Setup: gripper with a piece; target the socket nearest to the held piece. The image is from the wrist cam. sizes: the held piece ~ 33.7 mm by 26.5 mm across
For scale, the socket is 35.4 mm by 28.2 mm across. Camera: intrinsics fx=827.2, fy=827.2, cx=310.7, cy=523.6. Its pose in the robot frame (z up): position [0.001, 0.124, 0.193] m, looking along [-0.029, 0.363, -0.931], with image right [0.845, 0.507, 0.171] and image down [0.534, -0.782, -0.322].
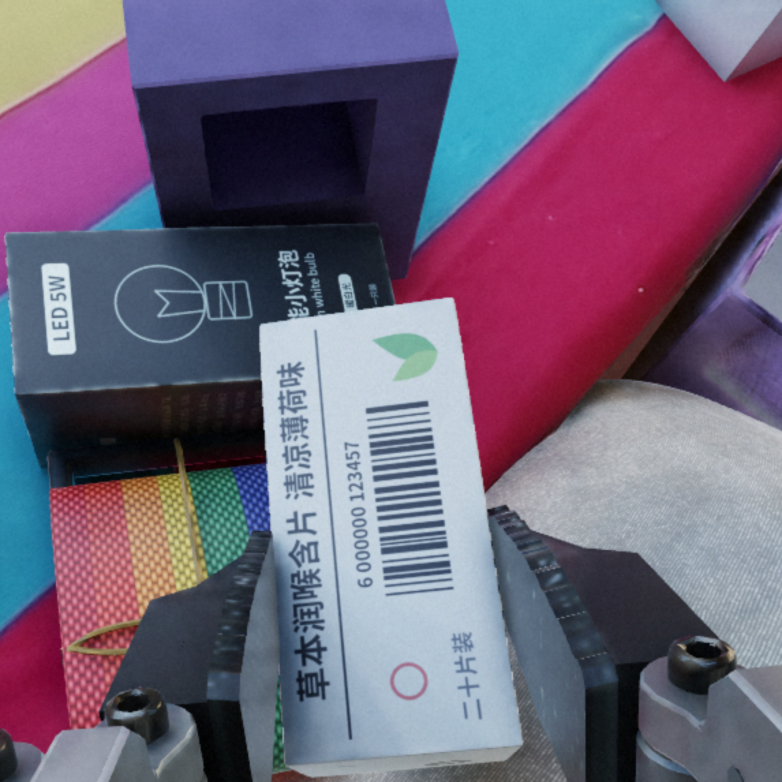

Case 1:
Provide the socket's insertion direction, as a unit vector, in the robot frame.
[-0.64, 0.77, 0.00]
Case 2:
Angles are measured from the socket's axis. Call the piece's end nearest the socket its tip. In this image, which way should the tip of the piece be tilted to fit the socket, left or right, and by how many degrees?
Left, 4 degrees
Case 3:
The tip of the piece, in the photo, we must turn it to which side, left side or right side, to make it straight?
left
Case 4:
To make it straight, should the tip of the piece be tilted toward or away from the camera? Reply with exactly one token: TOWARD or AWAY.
TOWARD
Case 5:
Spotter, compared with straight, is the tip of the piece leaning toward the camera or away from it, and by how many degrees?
Away from the camera, 4°
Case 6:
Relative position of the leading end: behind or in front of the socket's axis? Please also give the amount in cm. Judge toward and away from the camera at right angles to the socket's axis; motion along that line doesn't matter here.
0.78 cm in front
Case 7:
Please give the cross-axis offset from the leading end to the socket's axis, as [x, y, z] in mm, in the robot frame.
[-3.4, -2.8, -9.5]
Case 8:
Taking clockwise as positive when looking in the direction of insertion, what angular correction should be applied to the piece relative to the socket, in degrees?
9°
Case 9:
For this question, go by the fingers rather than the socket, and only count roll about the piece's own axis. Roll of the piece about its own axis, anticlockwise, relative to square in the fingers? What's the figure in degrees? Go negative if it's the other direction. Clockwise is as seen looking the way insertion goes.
3
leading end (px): (360, 349)
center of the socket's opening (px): (289, 158)
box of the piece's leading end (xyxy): [258, 294, 453, 395]
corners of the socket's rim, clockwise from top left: (199, 115), (378, 97), (365, 195), (211, 211)
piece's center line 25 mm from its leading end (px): (374, 473)
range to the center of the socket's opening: 19.2 cm
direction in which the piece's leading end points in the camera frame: [-0.07, -0.93, 0.35]
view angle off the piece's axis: 58°
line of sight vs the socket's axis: 49°
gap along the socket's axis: 5.18 cm
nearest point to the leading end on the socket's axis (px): (327, 376)
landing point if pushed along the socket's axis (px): (317, 124)
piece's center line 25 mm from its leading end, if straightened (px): (384, 475)
